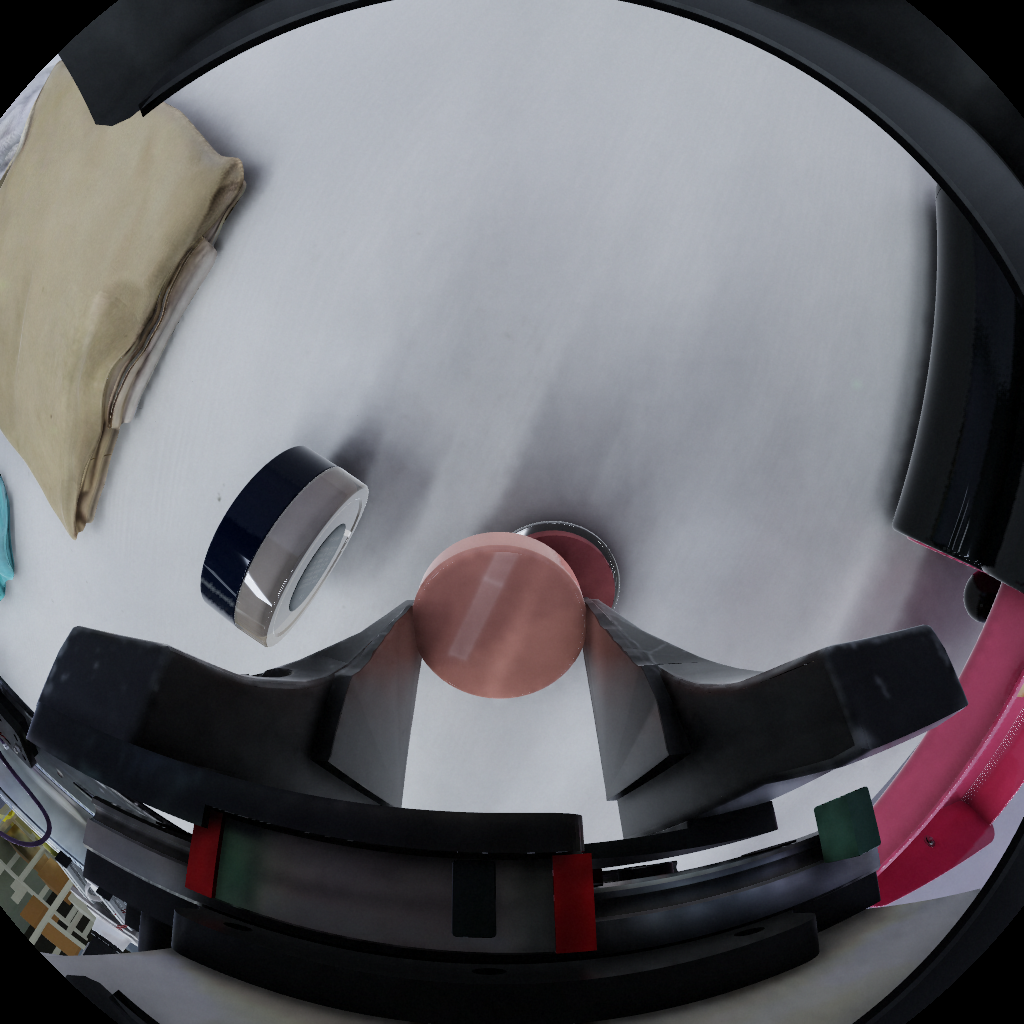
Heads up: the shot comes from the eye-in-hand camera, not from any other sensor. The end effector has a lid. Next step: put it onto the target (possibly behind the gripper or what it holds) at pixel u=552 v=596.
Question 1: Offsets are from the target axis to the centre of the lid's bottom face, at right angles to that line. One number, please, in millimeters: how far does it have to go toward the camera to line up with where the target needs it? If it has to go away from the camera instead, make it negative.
-5 mm
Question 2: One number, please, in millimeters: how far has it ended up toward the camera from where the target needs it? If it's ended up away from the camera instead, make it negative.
+5 mm
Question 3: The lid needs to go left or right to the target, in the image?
Right
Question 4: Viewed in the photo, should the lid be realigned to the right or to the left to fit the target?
Right
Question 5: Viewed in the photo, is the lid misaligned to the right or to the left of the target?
Left
